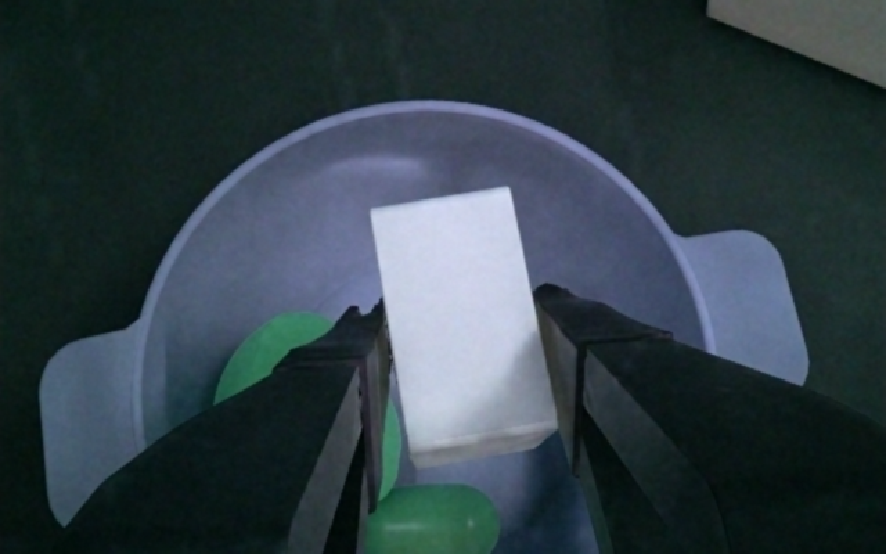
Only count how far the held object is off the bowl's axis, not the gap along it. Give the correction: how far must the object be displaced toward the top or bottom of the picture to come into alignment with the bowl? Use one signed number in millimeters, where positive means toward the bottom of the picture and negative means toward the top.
-1.6 mm

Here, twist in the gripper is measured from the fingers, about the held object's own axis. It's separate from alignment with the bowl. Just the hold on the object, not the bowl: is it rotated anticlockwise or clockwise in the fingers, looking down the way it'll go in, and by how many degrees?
Anticlockwise, 7°

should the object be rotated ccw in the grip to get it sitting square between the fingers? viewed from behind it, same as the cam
no

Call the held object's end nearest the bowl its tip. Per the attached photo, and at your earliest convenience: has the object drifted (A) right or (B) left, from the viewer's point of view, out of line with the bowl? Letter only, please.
A

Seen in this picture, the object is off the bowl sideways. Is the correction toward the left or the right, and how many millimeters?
Toward the left, 5.9 mm
